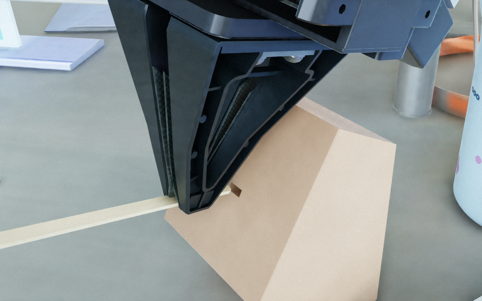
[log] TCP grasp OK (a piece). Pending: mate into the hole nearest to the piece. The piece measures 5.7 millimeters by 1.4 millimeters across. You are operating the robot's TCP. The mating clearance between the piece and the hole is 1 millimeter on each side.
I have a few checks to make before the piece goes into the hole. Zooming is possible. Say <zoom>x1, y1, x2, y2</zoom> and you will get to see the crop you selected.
<zoom>200, 130, 300, 230</zoom>
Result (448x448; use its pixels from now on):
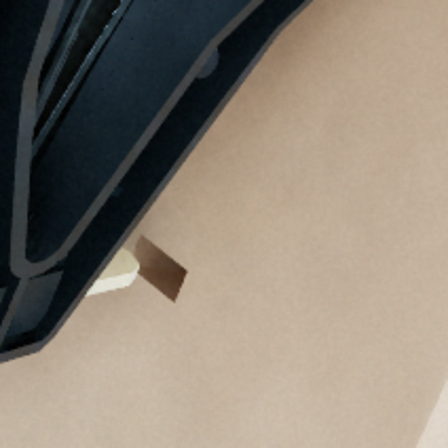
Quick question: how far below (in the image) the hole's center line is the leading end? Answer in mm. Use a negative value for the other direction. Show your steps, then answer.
Leading end at [128, 258], hole at [157, 268]
Gap along the axis ≈ 5.6 mm
Pushed straight in, it lands at [172, 264]
Its miss has a component of 5.8 px up in the image
Scale that way ≈ 10.69 px/mm
Offset = 5.8 / 10.69 = 0.5 mm
=> -0.5
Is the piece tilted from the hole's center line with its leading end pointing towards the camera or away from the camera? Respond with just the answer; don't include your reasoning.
Away
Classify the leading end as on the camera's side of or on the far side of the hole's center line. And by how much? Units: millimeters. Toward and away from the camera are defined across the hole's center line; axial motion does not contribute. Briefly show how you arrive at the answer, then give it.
Leading end at [128, 258], hole at [157, 268]
Gap along the axis ≈ 5.6 mm
Pushed straight in, it lands at [172, 264]
Its miss has a component of 14.3 px towards the camera
Scale that way ≈ 7.29 px/mm
Offset = 14.3 / 7.29 = 2.0 mm
=> 2.0 mm to the camera's side
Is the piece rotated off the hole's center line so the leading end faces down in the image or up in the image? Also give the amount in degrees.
14 deg up
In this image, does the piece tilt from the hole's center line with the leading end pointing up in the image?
Yes
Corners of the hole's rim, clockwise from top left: [140, 233], [188, 271], [174, 303], [127, 265]
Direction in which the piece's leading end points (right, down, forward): [0.67, -0.11, 0.73]
